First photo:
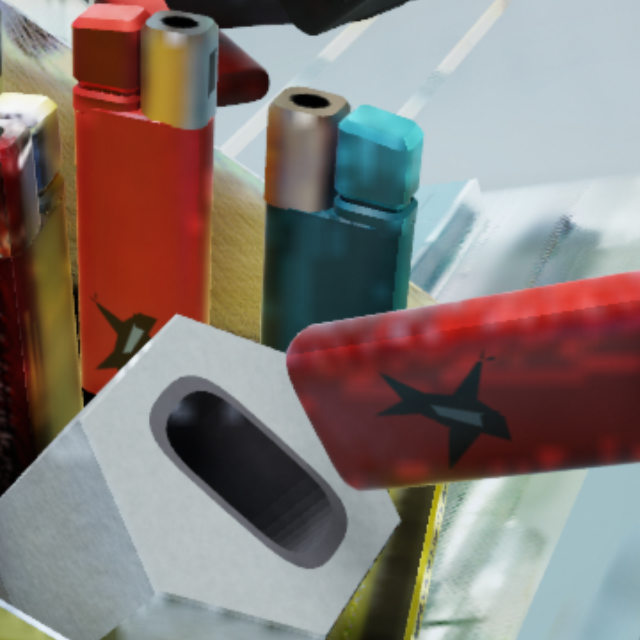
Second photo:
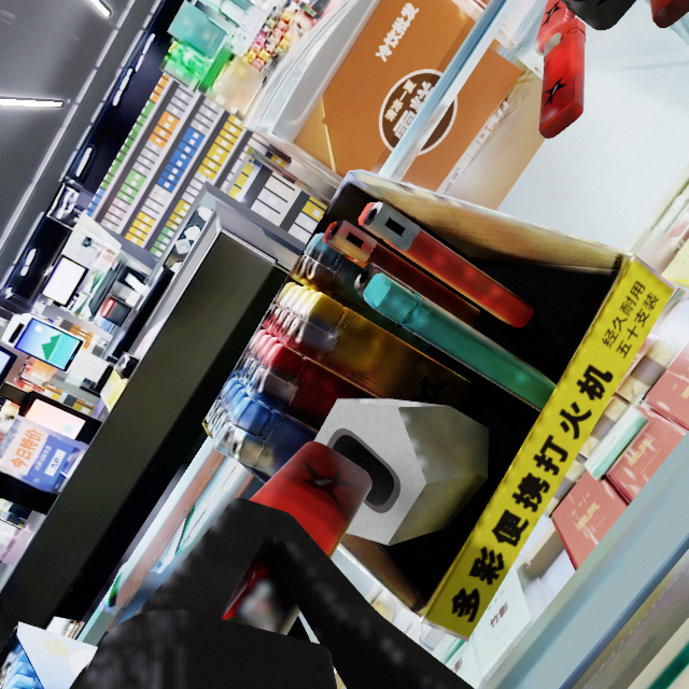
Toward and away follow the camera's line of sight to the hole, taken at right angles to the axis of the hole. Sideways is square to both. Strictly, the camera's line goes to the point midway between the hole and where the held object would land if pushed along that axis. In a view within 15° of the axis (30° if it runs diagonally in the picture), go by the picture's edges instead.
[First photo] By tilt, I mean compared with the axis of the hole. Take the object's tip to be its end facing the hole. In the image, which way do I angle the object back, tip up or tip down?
Tip down
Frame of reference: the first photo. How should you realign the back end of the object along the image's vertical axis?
Tilt it up
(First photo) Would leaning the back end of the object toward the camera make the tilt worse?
No
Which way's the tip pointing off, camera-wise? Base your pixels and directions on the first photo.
Toward the camera.
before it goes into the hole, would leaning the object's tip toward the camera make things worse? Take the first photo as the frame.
yes
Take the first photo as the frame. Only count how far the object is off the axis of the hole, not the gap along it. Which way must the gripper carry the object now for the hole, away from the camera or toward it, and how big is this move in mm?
Toward the camera, 3.0 mm.
